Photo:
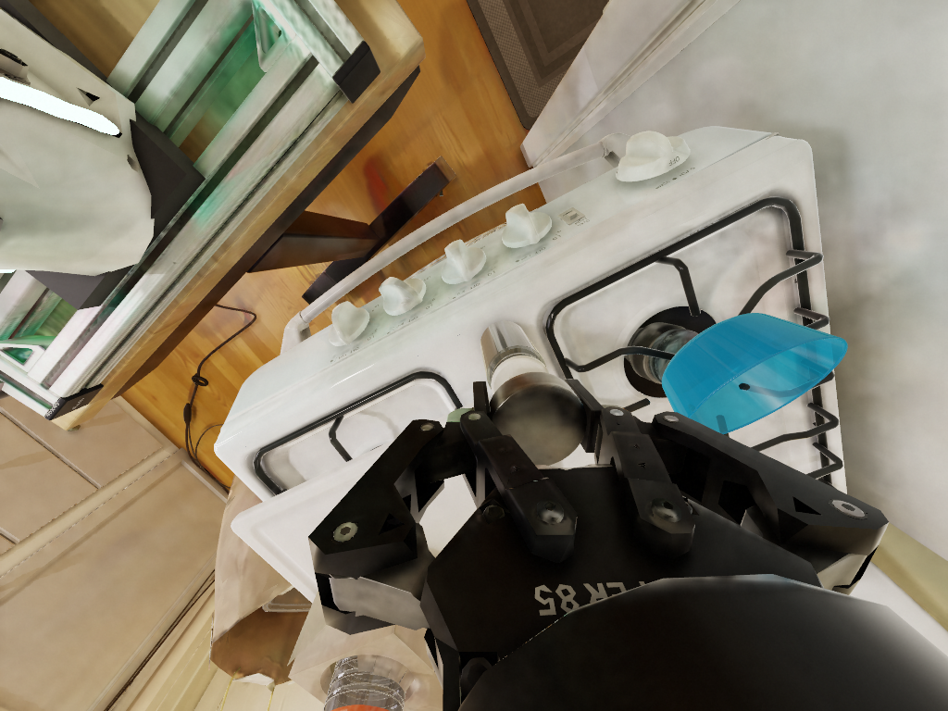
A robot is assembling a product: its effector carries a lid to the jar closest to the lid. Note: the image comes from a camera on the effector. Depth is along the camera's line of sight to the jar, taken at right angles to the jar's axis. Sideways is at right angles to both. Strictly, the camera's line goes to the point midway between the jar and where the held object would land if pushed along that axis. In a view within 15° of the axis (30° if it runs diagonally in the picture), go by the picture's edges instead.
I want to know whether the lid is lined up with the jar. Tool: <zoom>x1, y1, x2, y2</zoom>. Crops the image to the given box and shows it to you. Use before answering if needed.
<zoom>420, 300, 630, 510</zoom>
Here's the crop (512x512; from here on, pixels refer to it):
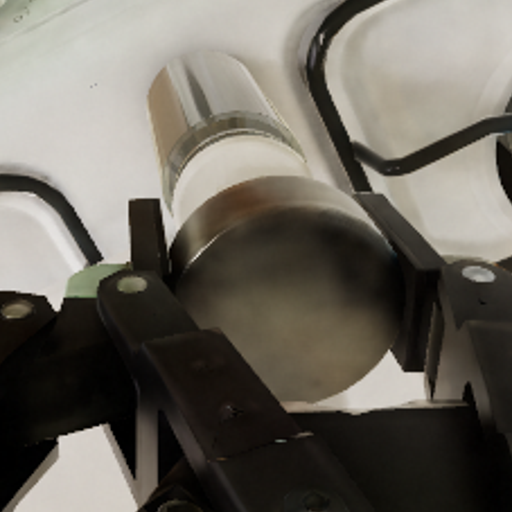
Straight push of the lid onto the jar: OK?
No. Shift the lid 12.0 mm away from the camera. Then push it straight on.
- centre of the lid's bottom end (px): [272, 274]
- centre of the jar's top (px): [247, 211]
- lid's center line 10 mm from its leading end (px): [284, 302]
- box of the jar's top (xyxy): [174, 142, 320, 275]
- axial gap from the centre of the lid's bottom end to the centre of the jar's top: 50.2 mm
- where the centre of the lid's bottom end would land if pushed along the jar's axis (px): [231, 174]
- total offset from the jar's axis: 12.0 mm
